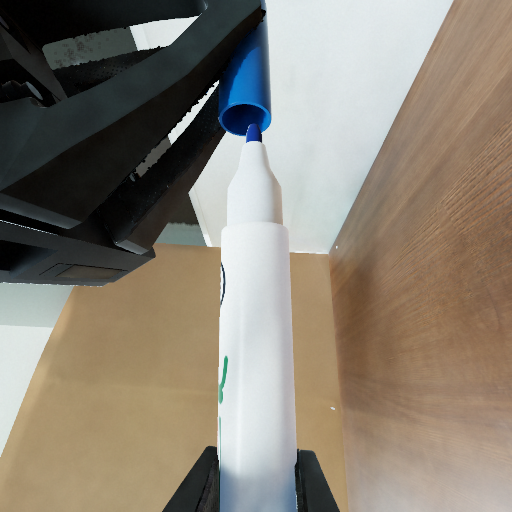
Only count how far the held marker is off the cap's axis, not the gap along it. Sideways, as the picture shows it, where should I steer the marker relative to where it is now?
Further left
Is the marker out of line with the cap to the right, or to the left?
right
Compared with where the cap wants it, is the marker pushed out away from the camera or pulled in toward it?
Pulled in
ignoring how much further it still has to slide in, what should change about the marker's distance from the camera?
make it farther
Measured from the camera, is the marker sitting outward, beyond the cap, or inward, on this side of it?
Inward
